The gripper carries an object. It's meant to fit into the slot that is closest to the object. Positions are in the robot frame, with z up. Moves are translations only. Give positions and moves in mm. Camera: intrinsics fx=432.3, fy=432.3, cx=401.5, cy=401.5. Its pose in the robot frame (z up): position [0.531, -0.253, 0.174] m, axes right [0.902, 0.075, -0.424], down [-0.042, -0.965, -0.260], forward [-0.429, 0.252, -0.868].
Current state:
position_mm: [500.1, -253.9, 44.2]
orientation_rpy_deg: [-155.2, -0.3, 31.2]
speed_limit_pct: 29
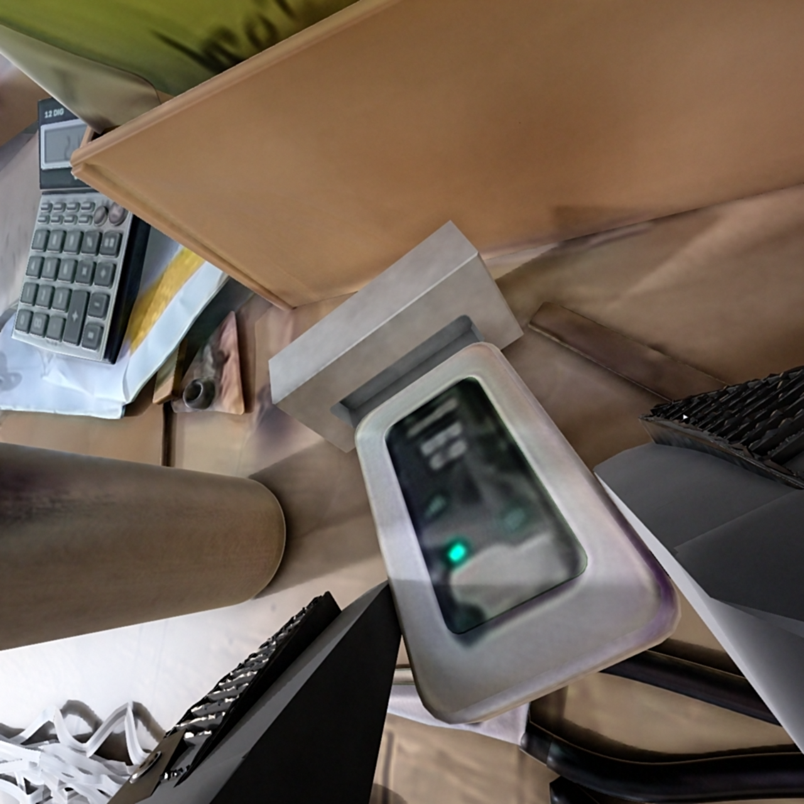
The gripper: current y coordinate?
-253.9 mm
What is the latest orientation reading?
[-155.2, -0.3, 31.2]
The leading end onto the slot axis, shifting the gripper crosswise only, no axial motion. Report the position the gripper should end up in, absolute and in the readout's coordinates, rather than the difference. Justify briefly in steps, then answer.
Now at [500.1, -253.9, 44.2]
Move by [-3.2, -1.7, 1.0]
x: 500.1 - 3.2 = 496.9
y: -253.9 - 1.7 = -255.6
z: 44.2 + 1.0 = 45.2
Answer: [496.9, -255.6, 45.2]
